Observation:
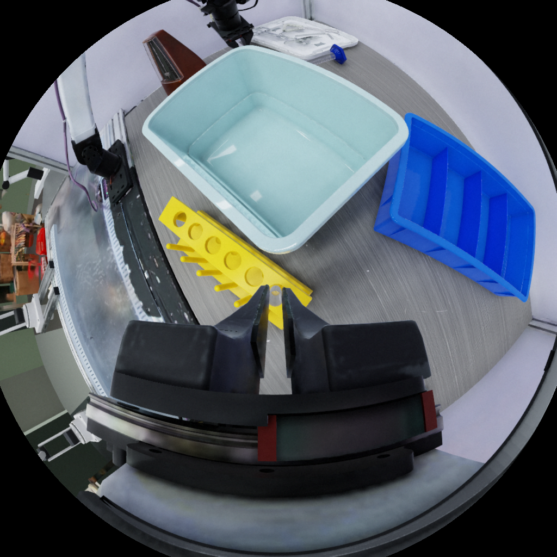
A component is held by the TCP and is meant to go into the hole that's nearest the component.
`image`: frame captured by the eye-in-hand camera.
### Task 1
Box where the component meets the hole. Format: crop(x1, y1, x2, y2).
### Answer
crop(220, 230, 320, 330)
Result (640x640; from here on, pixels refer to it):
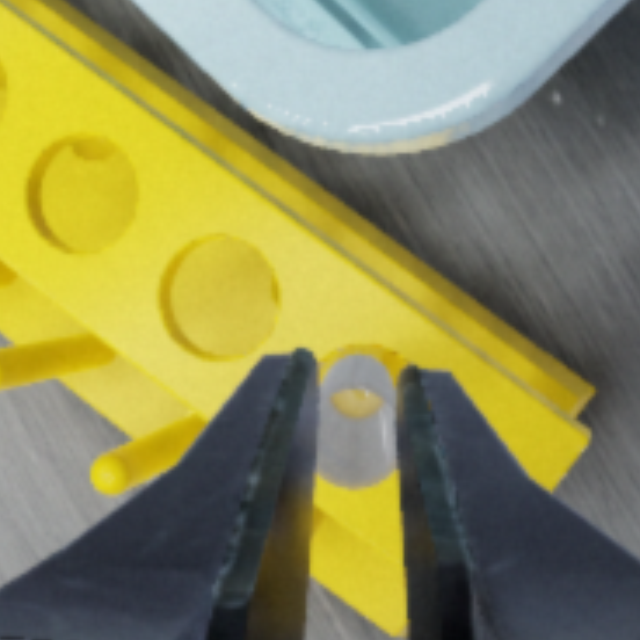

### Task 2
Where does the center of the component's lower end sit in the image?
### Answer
(358, 386)

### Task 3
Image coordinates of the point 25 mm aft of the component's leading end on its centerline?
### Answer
(357, 398)

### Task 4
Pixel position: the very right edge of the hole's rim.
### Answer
(426, 409)

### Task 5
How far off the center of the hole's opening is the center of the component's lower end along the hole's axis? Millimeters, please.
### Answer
Hard to tell when looking along the axis: about 0 to 13 mm. A side view would settle it.

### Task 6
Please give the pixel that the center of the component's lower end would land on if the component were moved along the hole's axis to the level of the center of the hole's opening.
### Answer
(363, 383)

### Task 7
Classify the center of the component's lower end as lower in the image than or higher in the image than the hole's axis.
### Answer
Higher

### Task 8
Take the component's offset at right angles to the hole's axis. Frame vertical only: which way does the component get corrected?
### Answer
Toward the bottom

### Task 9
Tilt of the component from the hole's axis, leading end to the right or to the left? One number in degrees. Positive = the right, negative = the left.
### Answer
-8

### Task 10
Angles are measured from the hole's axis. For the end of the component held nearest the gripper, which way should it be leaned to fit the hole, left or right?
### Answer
left

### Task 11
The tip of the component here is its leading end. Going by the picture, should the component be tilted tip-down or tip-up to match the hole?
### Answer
tip-up

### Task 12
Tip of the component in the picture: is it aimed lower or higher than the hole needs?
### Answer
lower
